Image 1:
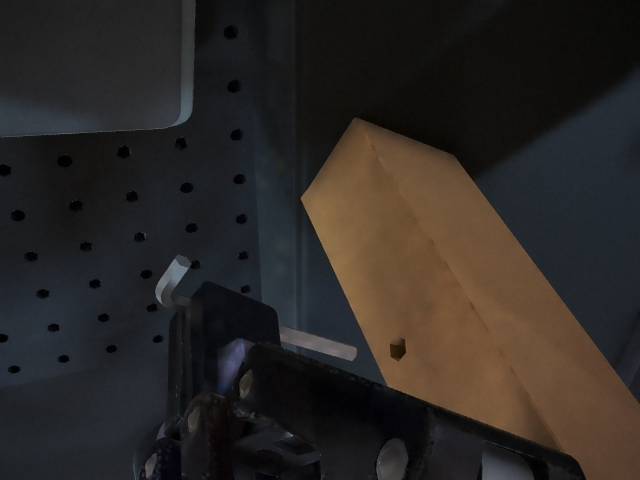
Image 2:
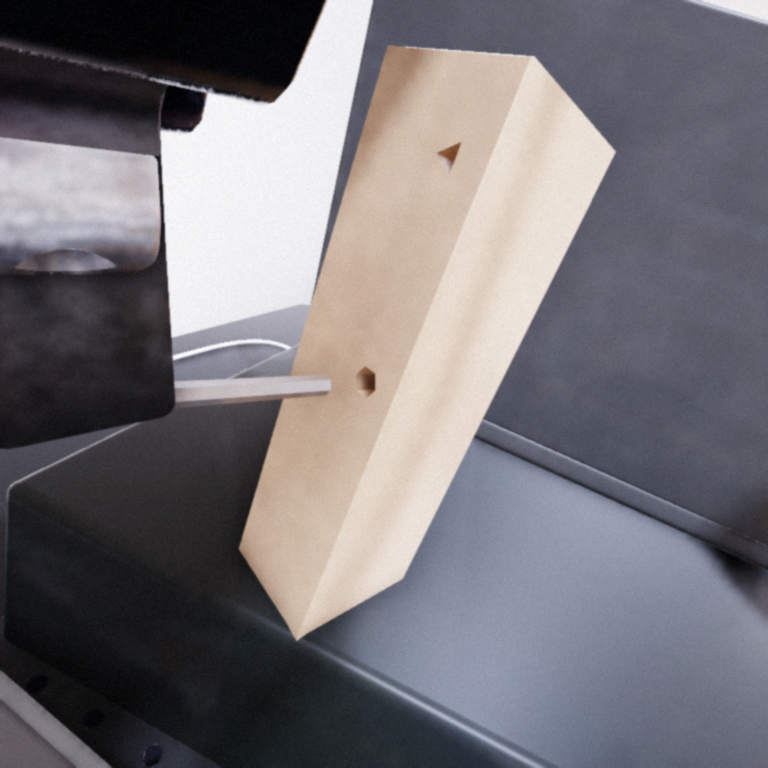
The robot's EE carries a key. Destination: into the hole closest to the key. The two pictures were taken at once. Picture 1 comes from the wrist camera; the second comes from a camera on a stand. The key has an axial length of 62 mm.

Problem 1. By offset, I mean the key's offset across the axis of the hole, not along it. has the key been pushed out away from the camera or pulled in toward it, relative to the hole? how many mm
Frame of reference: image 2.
pulled in toward the camera, 3.7 mm
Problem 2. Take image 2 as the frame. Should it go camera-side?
No.
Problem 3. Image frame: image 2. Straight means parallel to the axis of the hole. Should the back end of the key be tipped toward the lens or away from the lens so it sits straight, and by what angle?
Toward the lens, 6°
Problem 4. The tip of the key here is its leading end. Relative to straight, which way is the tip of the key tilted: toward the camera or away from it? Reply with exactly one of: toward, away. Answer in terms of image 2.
toward
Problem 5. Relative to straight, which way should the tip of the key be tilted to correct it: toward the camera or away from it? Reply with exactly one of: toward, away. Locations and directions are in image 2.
away
